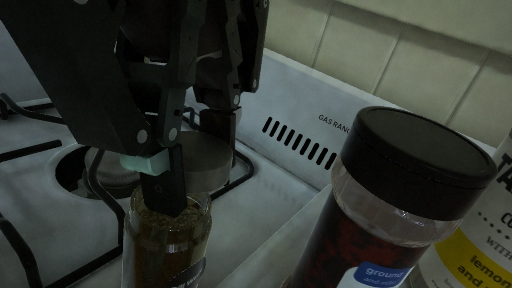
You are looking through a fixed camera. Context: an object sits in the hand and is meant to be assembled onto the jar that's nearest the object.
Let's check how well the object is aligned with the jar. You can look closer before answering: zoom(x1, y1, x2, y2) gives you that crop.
zoom(80, 88, 280, 288)
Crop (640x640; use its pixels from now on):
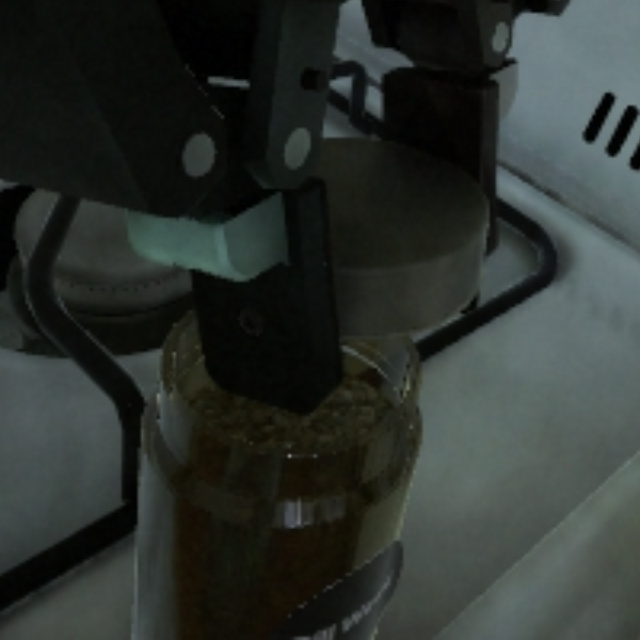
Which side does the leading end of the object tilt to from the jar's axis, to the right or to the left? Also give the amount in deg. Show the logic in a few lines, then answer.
Leading end at [353, 262]
10 mm back along its center line: [356, 212]
If it were straight, that would be at [361, 215]
The difference has a component of 4.9 px to the left
At about 6.03 px/mm, that's 4.9 / 6.03 = 0.8 mm
Its top leans asin(0.8 / 10) = 5° that way, so its leading end points to the right
Final answer: right, 5°
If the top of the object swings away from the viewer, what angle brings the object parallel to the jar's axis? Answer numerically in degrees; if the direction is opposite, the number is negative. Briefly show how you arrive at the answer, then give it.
If it were straight, the object would be seen about 53° from end-on
It's seen about 57° from end-on
Its top leans 57 - 53 = 4° away from the viewer, so its leading end points toward the viewer
Final answer: -4
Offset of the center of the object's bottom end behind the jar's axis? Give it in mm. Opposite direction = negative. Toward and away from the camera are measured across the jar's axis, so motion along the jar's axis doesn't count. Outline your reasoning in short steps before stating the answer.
Leading end at [353, 262], jar at [296, 358]
Gap along the axis ≈ 2.9 mm
Pushed straight on, it lands at [351, 275]
Its miss has a component of 88.9 px away from the viewer
Scale that way ≈ 3.94 px/mm
Offset = 88.9 / 3.94 = 22.6 mm
Final answer: 22.6
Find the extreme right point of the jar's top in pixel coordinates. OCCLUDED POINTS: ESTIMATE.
[423, 373]
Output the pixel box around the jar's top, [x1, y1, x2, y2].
[160, 280, 421, 455]
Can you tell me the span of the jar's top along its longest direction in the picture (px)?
261 px
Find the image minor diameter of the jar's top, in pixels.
175 px
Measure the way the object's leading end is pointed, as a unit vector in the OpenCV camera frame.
[-0.15, 0.88, 0.46]
